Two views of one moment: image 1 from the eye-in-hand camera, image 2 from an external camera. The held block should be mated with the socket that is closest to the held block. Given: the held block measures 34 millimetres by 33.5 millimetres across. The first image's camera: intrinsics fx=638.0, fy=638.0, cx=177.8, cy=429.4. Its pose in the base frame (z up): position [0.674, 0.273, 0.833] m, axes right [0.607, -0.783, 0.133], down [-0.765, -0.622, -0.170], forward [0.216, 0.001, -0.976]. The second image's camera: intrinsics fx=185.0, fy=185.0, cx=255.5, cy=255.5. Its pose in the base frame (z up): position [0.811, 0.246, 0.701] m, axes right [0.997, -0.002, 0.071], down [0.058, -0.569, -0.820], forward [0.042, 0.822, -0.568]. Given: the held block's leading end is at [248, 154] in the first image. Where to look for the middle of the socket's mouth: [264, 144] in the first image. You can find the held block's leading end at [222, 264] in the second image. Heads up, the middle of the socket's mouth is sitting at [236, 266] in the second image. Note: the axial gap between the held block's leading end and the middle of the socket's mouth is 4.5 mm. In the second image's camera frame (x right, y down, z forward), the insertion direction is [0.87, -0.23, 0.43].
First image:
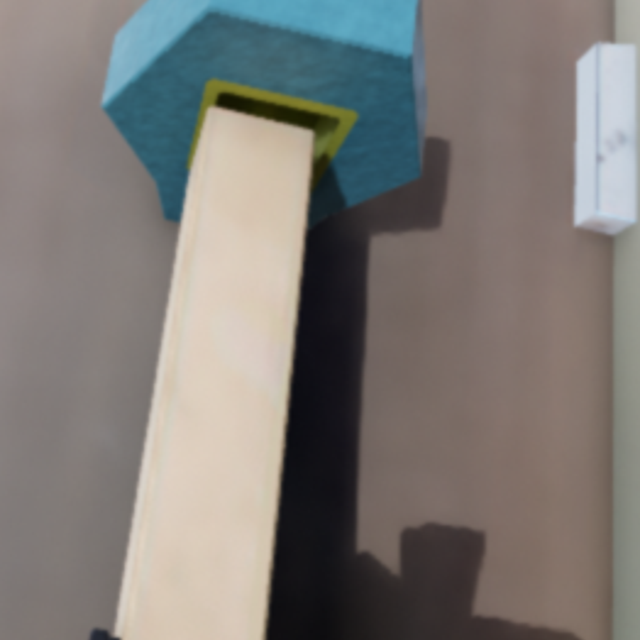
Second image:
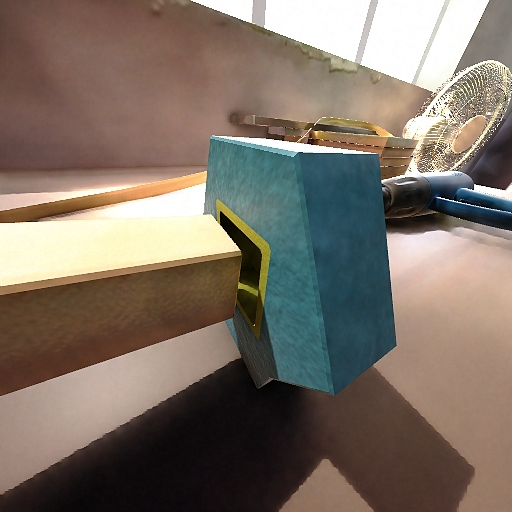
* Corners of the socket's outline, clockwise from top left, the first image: [218, 90], [342, 118], [302, 188], [198, 165]
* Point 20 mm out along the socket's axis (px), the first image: [256, 200]
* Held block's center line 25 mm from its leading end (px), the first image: [239, 221]
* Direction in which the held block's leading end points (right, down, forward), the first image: [0.14, -0.95, 0.28]
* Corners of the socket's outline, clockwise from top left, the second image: [219, 209], [262, 251], [254, 327], [222, 274]
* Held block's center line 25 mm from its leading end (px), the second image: [159, 276]
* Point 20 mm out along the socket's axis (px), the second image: [188, 279]
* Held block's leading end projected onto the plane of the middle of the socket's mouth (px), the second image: [232, 262]
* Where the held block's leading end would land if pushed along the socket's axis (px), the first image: [250, 142]
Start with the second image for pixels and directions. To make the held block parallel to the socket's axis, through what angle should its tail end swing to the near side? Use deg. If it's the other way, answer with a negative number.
-3
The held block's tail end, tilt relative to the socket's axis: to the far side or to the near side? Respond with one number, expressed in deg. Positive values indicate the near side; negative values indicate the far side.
3
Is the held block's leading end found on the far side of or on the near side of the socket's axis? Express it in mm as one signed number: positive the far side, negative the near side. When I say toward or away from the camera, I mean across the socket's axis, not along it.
3.9
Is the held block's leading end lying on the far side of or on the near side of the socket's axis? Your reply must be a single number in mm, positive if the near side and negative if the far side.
-3.9
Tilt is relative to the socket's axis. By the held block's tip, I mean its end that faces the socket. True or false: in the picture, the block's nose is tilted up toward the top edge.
False
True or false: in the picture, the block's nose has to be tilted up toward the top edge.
True
